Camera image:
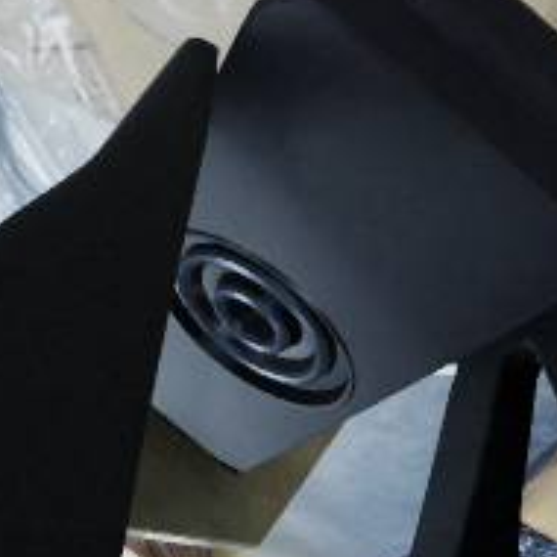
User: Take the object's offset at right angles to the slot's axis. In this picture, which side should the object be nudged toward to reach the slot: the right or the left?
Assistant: It should be nudged toward the right.
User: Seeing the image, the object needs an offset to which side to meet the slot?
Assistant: The right
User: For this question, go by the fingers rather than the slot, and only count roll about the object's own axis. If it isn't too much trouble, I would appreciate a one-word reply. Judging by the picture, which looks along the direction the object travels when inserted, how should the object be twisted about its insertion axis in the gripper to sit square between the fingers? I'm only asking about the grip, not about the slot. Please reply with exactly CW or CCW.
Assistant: CCW
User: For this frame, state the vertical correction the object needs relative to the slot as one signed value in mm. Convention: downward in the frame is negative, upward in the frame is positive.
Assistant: +3 mm
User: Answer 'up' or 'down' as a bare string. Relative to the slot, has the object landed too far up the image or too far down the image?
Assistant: down
